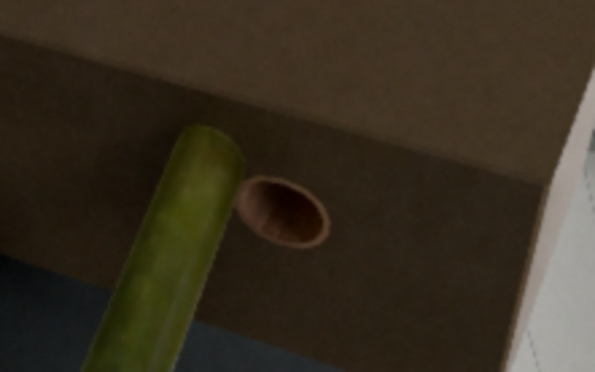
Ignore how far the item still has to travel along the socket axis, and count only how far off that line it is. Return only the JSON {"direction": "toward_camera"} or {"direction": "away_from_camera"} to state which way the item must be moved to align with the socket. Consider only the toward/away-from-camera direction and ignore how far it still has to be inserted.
{"direction": "away_from_camera"}

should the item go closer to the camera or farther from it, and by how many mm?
farther from the camera, 4 mm

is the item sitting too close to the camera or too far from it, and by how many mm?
too close to the camera, 4 mm

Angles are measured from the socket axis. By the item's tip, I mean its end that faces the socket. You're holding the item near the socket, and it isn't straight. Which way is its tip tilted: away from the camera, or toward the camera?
away

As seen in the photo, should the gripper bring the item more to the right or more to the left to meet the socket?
It should bring it more to the right.

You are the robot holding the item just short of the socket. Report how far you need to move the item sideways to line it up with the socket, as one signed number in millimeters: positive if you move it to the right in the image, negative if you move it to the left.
+9 mm

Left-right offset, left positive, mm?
9 mm

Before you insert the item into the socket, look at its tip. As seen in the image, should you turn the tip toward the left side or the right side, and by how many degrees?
The right side, 5 degrees

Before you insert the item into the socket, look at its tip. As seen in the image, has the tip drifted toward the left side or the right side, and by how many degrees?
The left side, 5 degrees

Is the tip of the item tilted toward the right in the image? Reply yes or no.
no
